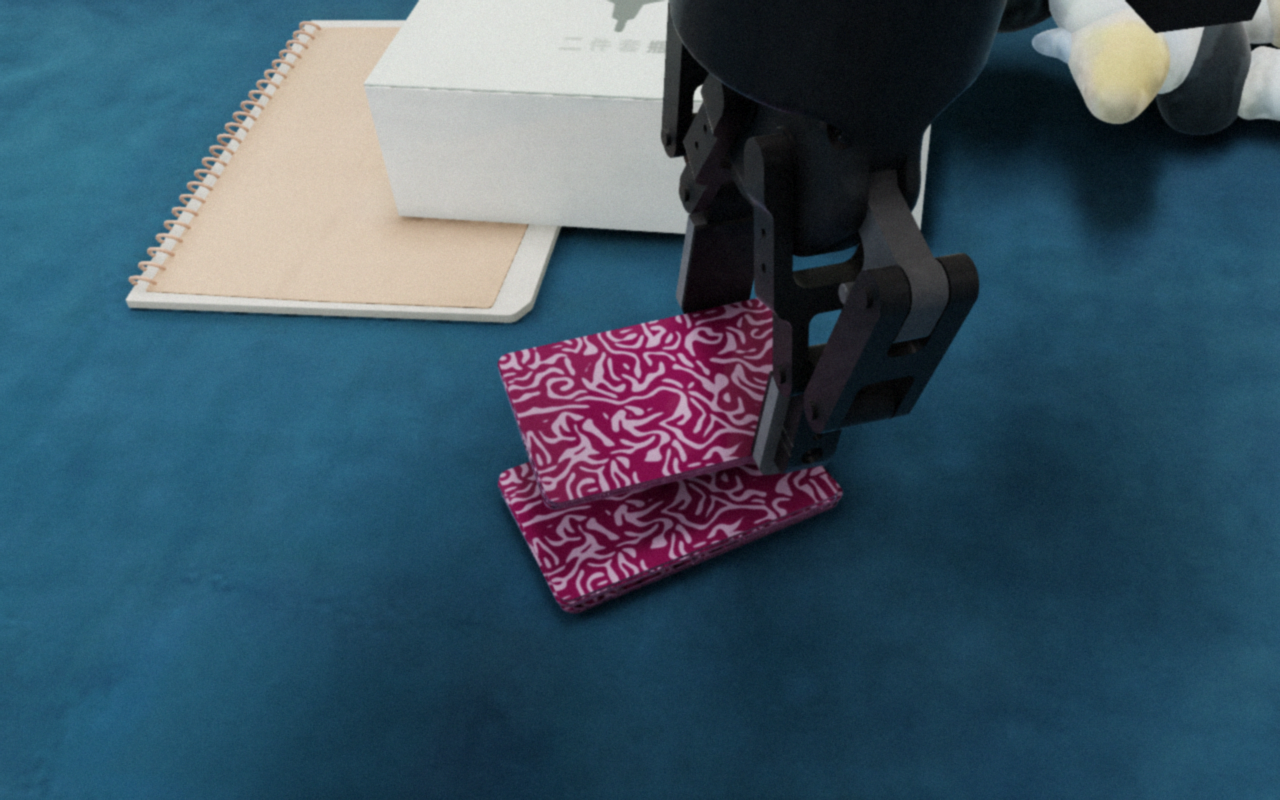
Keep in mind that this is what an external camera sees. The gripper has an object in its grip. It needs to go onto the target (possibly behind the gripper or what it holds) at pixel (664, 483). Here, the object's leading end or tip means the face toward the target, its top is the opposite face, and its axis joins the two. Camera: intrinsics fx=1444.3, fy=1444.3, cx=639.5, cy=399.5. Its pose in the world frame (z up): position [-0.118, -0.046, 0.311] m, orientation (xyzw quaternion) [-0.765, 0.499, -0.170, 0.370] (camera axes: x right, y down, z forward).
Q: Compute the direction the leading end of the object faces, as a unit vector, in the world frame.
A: [0.06, 0.18, -0.98]

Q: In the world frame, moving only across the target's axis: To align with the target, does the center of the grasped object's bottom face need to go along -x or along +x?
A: -x

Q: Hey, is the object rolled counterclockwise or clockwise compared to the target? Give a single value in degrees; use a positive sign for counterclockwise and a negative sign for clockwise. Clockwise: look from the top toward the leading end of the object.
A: -5

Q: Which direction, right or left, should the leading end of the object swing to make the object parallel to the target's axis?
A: right

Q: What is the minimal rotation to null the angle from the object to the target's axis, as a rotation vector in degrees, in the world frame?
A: [-11, 3, 0]

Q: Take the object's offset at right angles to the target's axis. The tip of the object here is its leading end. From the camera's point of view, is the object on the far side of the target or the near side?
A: The far side

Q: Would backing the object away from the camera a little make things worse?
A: Yes

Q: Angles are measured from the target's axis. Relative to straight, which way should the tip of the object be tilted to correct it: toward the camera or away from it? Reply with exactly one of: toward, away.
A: toward

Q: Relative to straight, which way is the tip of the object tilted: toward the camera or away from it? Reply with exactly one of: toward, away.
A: away

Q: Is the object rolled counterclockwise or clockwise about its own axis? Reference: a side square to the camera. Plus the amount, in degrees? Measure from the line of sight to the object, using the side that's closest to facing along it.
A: 22° counterclockwise

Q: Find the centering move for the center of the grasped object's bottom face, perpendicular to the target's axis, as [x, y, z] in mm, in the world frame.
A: [-14.5, -4.8, 0.0]
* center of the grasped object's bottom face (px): (665, 402)
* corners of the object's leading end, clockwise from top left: (496, 363), (768, 304), (840, 441), (547, 513)
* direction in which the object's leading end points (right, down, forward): [-0.03, 0.64, 0.76]
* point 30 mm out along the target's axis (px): (654, 409)
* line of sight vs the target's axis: 45°
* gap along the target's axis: 18.6 mm
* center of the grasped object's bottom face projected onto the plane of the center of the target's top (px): (671, 447)
